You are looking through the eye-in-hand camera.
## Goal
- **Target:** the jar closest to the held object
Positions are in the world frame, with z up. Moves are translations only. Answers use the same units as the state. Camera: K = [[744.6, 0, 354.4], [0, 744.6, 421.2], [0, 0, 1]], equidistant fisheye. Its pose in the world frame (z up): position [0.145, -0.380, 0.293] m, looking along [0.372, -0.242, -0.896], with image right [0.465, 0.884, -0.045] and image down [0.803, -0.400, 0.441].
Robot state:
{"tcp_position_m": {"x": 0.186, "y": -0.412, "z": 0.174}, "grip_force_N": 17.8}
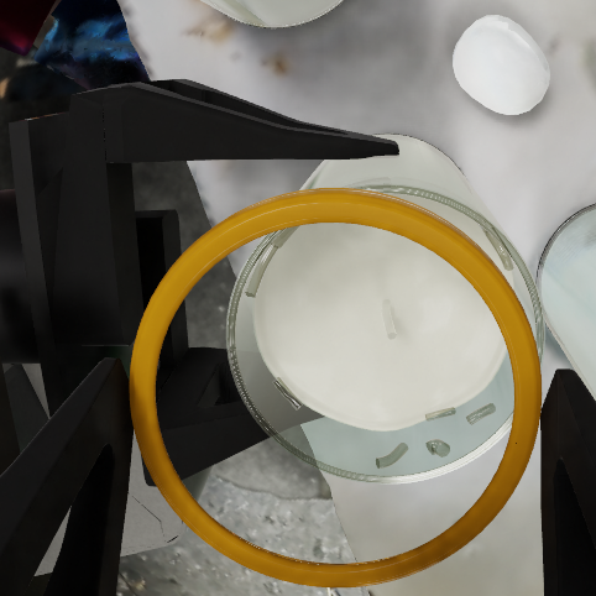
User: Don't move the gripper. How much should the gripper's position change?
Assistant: {"x": 0.000, "y": 0.000, "z": 0.000}

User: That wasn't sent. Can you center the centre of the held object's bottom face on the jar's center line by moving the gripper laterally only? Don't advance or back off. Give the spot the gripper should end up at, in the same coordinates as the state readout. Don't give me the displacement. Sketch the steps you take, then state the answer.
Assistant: Now at {"x": 0.186, "y": -0.412, "z": 0.174}
Move by {"x": 0.004, "y": 0.009, "z": 0.000}
x: 0.186 + 0.004 = 0.190
y: -0.412 + 0.009 = -0.403
z: 0.174 + 0.000 = 0.174
Final answer: {"x": 0.190, "y": -0.403, "z": 0.174}
